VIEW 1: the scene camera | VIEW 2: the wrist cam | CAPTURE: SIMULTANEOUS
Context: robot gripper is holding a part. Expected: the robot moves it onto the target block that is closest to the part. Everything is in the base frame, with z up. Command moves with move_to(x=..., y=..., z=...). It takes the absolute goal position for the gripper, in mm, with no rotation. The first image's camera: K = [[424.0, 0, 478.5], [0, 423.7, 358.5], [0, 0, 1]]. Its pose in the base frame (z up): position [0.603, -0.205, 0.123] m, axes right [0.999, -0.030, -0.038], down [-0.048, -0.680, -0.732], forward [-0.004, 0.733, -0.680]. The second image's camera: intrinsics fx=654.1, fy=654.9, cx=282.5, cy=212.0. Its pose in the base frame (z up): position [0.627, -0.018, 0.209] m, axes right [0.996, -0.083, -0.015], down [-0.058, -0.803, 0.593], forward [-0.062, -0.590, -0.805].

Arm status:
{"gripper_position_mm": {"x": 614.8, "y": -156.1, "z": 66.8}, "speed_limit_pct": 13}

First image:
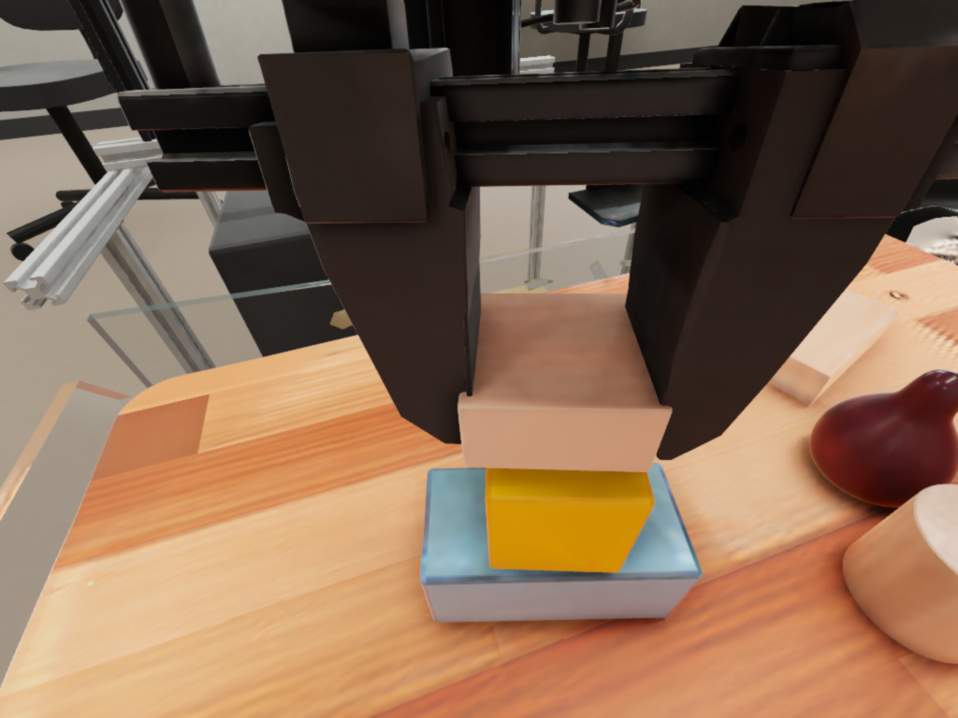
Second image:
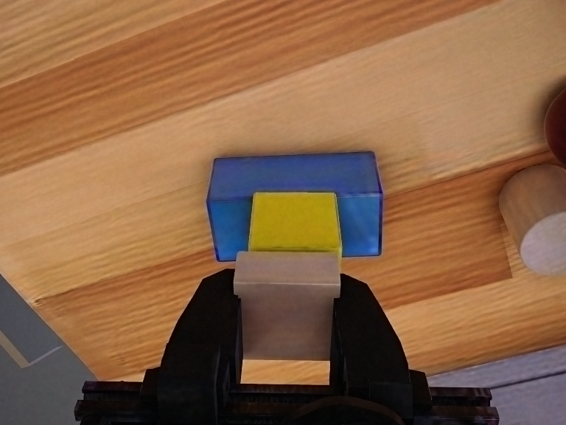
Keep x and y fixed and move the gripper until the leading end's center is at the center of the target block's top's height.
move_to(x=614.8, y=-156.1, z=61.7)
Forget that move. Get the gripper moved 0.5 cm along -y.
move_to(x=614.8, y=-161.1, z=66.8)
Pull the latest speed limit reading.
13%
